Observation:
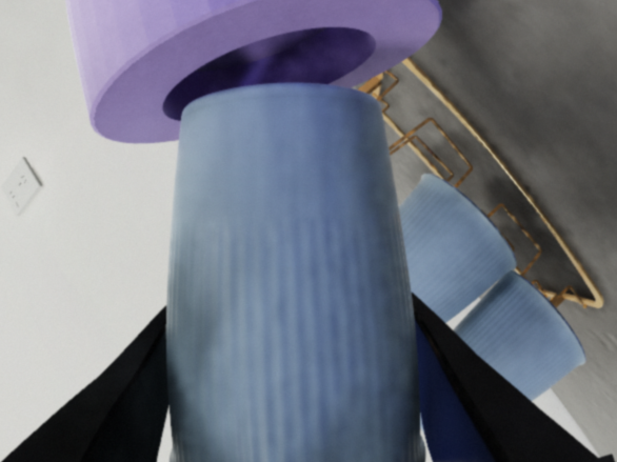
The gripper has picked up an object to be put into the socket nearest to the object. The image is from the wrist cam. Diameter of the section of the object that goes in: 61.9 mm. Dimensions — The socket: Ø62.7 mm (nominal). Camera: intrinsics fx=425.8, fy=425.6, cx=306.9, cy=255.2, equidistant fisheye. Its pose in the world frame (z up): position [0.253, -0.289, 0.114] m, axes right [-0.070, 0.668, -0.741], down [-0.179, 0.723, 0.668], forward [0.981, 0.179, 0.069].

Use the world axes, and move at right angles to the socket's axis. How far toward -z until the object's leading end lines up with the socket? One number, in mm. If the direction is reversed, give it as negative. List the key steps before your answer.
Move to the right ≈ -0.3 mm, along [-0.06, 0.40, -0.91]
Move away from the viewer ≈ -4.3 mm, along [1.00, 0.09, -0.03]
z: -0.3 × -0.91 + -4.3 × -0.03 = 0.4 mm
Answer: -0.4
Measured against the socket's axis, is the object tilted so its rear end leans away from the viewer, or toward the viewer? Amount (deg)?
0°
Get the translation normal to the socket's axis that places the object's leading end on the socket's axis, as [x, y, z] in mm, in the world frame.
[-4.3, -0.5, 0.4]
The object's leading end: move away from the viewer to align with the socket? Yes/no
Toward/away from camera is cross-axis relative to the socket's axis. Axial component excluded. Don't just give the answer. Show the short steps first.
Leading end at (281, 108), socket at (270, 79)
Gap along the axis ≈ 8.1 mm
Pushed straight in, it lands at (272, 83)
Its miss has a component of 4.2 px away from the viewer
Scale that way ≈ 0.96 px/mm
Offset = 4.2 / 0.96 = 4.4 mm
Answer: No
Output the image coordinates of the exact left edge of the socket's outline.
(168, 117)
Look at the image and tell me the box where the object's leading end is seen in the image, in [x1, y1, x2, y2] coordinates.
[181, 81, 380, 126]
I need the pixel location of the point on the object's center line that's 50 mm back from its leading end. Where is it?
(288, 278)
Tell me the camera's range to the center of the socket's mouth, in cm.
12.4 cm
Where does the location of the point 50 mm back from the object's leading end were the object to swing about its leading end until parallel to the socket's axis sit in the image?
(334, 270)
